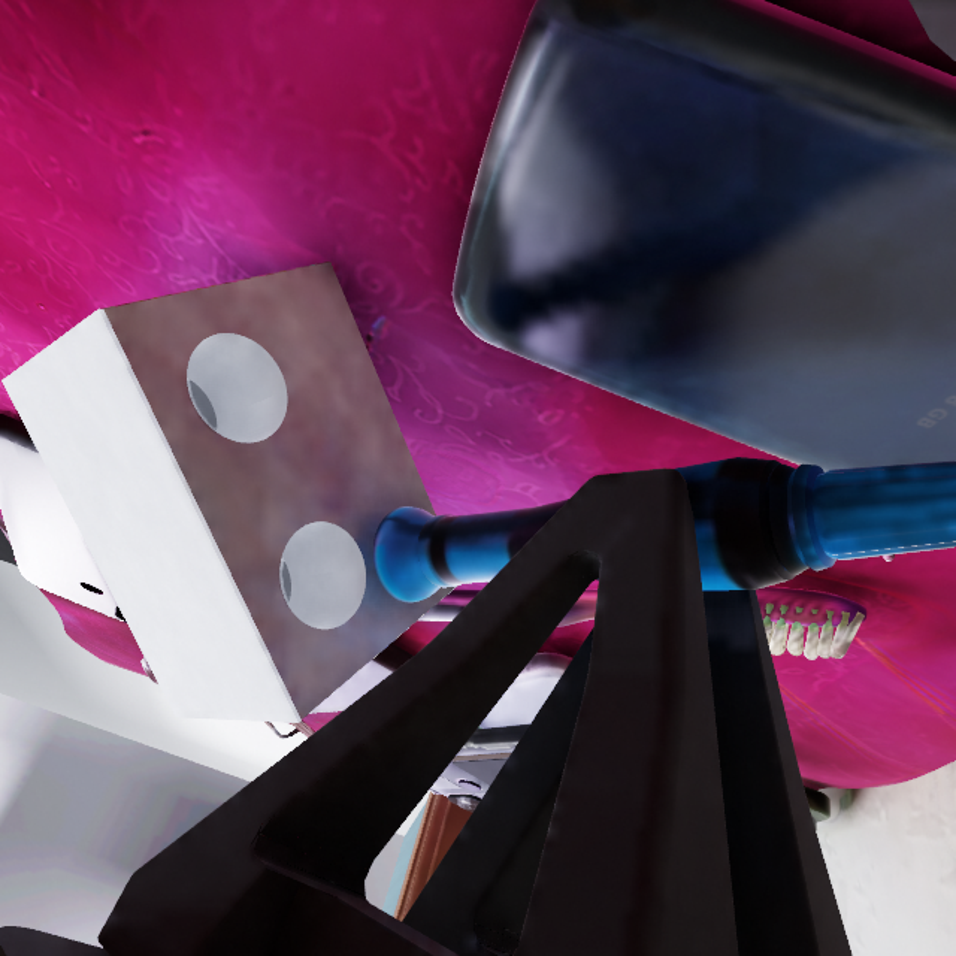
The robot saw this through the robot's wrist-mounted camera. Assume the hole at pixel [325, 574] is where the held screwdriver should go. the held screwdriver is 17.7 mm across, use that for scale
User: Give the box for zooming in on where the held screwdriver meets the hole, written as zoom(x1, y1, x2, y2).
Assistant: zoom(210, 360, 590, 740)
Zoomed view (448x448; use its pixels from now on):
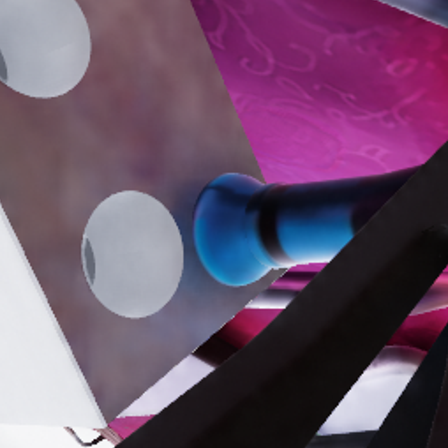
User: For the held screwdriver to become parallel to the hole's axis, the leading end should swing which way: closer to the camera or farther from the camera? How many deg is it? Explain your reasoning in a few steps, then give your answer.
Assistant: Leading end at [232, 229]
20 mm back along its center line: [328, 220]
If it were straight, that would be at [330, 213]
The difference has a component of 2.6 px closer to the camera
At about 4.4 px/mm, that's 2.6 / 4.4 = 0.6 mm
Its tail end leans asin(0.6 / 20) = 2° that way, so its leading end points farther from the camera
Final answer: 2° closer
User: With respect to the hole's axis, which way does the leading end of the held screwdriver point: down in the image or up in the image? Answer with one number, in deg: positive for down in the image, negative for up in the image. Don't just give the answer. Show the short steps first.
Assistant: Leading end at [232, 229]
20 mm back along its center line: [328, 220]
If it were straight, that would be at [330, 213]
The difference has a component of 7.2 px down in the image
At about 7.06 px/mm, that's 7.2 / 7.06 = 1.0 mm
Its tail end leans asin(1.0 / 20) = 3° that way, so its leading end points up in the image
Final answer: -3
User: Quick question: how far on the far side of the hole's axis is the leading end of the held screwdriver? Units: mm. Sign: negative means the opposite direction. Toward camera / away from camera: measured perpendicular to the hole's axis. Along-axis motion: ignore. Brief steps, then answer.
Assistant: Leading end at [232, 229], hole at [135, 253]
Gap along the axis ≈ 4.4 mm
Pushed straight in, it lands at [212, 232]
Its miss has a component of 79.6 px farther from the camera
Scale that way ≈ 5.0 px/mm
Offset = 79.6 / 5.0 = 15.9 mm
Final answer: 15.9
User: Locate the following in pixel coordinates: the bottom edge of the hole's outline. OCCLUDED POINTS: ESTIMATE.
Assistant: [144, 316]
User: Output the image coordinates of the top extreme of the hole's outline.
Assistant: [126, 191]
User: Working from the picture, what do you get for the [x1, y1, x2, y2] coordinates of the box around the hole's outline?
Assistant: [81, 191, 183, 317]
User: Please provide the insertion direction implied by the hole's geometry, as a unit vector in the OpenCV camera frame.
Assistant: [-0.76, 0.18, 0.62]
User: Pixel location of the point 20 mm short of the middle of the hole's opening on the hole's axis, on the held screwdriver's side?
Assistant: [231, 238]
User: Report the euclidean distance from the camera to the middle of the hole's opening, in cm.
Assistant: 13.0 cm
